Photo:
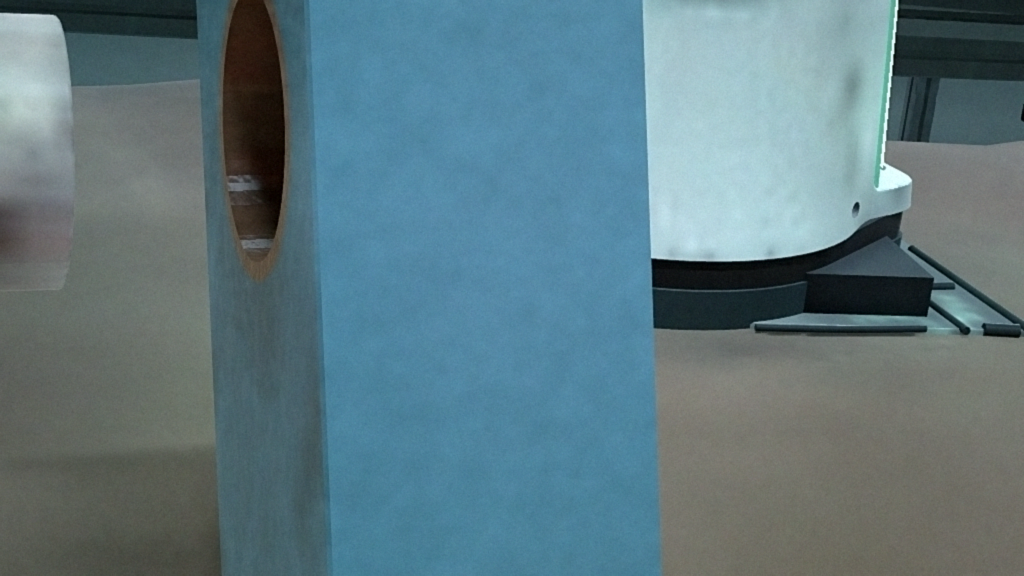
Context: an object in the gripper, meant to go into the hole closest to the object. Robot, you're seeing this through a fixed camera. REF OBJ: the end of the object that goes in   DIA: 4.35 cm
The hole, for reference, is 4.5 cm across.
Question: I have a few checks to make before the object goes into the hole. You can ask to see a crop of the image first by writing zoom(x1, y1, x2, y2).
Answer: zoom(0, 0, 480, 480)
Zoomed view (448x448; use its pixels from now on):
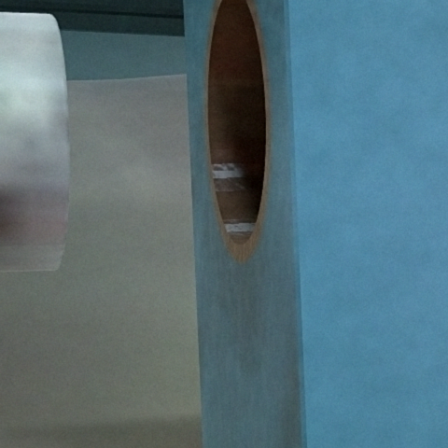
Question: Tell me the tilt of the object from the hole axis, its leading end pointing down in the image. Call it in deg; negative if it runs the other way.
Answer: 1
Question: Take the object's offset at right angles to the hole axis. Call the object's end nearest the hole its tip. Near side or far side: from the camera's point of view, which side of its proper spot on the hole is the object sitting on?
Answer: Far side
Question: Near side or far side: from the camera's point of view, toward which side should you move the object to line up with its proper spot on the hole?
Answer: Near side
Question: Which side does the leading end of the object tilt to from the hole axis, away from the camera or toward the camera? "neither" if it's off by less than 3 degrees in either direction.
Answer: neither
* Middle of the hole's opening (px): [234, 118]
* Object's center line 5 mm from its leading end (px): [24, 143]
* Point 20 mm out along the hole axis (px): [120, 119]
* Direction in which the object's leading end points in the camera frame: [0.93, -0.03, 0.37]
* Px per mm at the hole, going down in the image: 5.7
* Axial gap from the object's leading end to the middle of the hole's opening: 31.0 mm
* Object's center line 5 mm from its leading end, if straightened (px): [24, 143]
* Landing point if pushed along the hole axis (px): [233, 140]
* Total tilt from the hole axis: 1 degree
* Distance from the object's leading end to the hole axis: 4.2 mm
